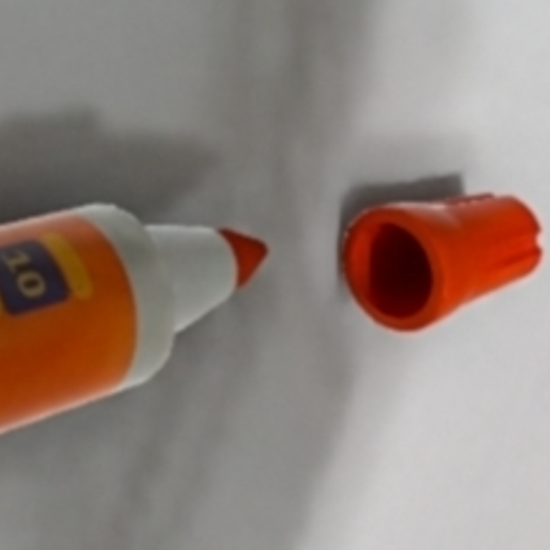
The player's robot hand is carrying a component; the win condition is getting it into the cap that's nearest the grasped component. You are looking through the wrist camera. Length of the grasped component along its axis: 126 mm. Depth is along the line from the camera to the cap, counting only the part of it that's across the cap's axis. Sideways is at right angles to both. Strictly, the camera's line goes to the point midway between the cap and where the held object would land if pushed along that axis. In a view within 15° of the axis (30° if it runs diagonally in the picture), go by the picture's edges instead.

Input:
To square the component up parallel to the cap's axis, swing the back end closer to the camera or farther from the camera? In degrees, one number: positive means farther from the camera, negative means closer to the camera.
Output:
-2.6
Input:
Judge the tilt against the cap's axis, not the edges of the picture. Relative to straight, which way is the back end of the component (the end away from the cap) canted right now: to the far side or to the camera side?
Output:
Far side
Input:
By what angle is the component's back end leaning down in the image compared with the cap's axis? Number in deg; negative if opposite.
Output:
1.0
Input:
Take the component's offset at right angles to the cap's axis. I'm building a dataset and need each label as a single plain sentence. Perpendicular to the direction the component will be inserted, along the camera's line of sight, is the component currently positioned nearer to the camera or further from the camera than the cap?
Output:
It is positioned nearer to the camera.
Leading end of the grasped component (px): (265, 248)
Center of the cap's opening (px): (391, 269)
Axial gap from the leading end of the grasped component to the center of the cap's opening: 28 mm
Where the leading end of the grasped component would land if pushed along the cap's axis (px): (409, 210)
